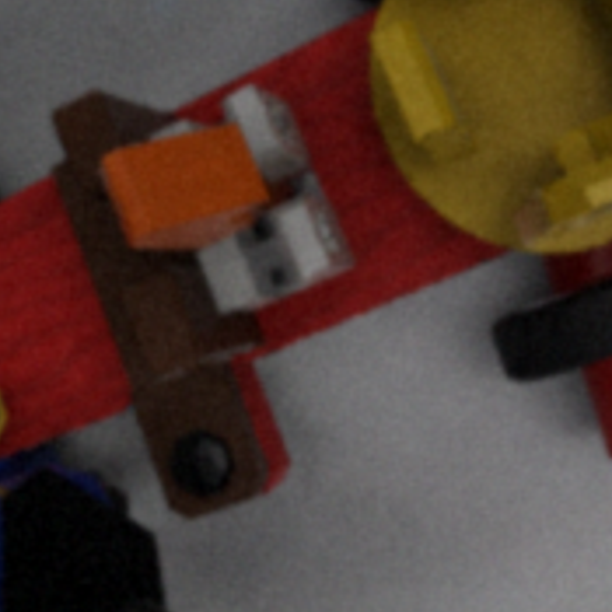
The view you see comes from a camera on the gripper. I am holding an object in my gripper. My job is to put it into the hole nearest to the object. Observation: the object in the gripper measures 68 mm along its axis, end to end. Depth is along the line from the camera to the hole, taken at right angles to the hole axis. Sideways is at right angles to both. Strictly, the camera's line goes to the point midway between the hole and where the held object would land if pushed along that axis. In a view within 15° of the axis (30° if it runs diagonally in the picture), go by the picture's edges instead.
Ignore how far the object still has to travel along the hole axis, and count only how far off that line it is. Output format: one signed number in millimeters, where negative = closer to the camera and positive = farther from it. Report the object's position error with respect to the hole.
-1.8

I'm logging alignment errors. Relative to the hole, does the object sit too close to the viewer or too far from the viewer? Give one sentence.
It sits too close to the viewer.
